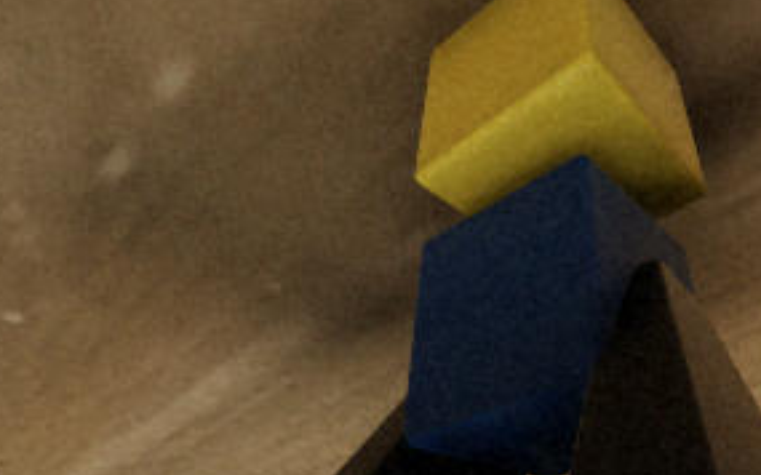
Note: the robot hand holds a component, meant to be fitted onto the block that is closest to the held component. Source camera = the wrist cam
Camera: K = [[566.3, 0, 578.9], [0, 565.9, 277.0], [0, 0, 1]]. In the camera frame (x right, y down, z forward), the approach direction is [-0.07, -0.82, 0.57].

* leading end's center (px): (558, 245)
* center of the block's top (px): (567, 190)
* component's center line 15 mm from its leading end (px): (563, 349)
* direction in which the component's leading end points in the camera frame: [-0.06, -0.84, 0.53]
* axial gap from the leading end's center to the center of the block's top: 4 mm
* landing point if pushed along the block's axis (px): (556, 219)
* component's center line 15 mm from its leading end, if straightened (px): (564, 346)
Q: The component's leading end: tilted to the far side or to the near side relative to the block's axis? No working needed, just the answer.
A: near side
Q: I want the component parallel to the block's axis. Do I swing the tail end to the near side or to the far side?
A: near side
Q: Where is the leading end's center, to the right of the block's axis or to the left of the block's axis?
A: left
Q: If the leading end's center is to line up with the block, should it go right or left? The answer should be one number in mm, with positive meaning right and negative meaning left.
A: 2
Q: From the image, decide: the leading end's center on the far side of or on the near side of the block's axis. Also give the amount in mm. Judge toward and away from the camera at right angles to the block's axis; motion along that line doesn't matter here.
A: far side, 5 mm
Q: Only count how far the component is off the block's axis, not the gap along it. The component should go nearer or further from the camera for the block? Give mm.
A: Nearer, 5 mm.
